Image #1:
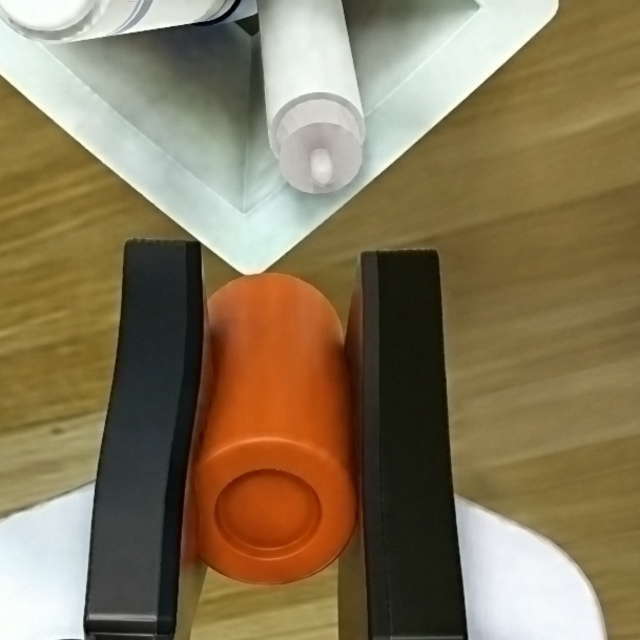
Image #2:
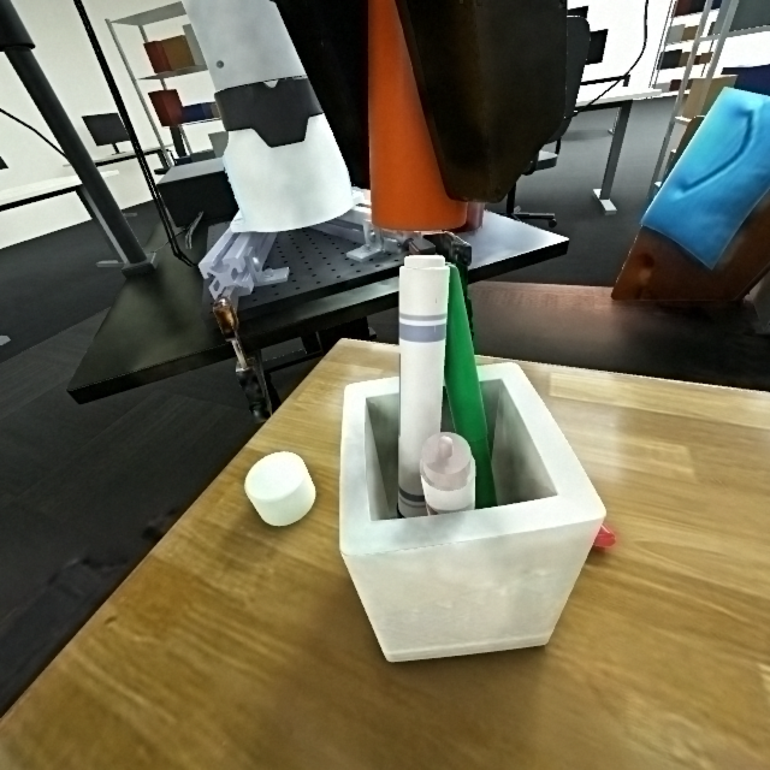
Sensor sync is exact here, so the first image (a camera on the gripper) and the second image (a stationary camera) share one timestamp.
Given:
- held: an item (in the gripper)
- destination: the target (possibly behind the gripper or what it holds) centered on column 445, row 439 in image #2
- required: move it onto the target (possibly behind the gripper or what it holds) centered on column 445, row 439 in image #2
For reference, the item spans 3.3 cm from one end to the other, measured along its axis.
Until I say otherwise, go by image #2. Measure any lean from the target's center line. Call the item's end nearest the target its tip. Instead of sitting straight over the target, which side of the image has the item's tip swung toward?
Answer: Left
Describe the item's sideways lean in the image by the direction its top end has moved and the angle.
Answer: Right, 6°
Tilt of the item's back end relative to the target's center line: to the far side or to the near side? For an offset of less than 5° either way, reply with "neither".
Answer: far side
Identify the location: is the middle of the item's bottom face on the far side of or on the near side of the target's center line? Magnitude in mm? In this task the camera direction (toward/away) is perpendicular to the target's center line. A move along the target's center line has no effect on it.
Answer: 7 mm to the far side
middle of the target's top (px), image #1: [322, 178]
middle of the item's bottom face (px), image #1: [267, 341]
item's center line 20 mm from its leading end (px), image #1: [267, 435]
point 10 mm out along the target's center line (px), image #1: [324, 211]
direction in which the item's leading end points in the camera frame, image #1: [0.02, -0.45, 0.89]
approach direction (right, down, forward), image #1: [0.03, -0.58, 0.81]
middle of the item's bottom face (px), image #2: [417, 222]
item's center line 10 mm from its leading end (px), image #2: [420, 152]
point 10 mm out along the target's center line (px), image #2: [444, 408]
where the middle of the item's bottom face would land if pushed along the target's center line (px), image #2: [430, 417]
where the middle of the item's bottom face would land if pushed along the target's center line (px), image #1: [272, 151]
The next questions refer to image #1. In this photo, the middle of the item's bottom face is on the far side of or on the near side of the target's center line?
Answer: near side
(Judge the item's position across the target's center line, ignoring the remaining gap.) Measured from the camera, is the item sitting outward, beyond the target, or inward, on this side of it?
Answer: Inward
